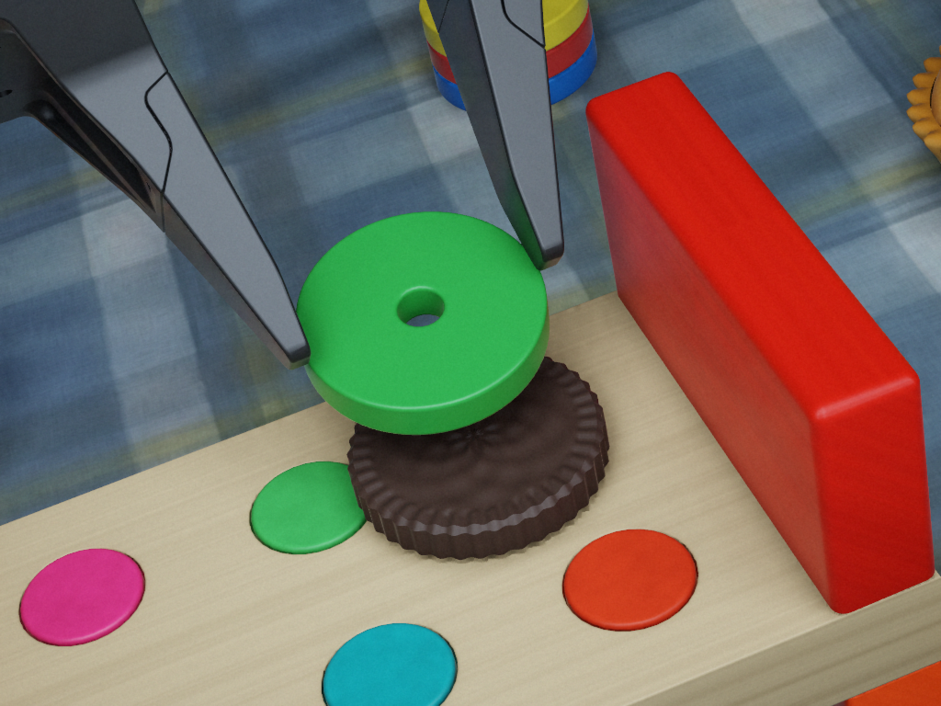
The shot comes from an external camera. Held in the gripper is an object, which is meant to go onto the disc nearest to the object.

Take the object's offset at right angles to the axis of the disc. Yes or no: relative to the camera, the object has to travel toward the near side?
Yes

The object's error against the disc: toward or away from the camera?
Away

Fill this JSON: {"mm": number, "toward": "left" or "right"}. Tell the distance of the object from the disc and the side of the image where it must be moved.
{"mm": 3.8, "toward": "right"}

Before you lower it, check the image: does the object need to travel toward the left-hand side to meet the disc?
No

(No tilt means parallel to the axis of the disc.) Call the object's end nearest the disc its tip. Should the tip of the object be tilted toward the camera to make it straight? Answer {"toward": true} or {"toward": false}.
{"toward": true}

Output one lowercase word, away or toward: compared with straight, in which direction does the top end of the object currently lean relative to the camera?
toward

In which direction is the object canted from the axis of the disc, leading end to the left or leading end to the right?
Left

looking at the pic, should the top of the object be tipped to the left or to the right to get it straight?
left

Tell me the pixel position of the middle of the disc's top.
(472,431)

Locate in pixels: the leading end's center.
(425,334)

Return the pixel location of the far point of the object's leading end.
(403,241)

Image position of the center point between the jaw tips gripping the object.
(435,311)

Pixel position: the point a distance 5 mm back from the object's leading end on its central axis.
(422,316)

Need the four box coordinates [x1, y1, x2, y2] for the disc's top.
[348, 345, 599, 524]

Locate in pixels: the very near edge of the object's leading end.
(448,433)

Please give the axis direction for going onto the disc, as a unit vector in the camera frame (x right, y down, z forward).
[0.18, 0.74, 0.65]

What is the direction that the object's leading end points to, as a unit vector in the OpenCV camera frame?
[0.10, 0.60, 0.79]

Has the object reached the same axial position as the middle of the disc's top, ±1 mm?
No

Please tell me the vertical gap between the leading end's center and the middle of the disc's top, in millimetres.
16.0

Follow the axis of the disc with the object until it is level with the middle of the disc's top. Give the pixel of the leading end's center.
(442,401)

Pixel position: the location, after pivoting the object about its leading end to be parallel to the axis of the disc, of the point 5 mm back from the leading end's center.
(419,312)
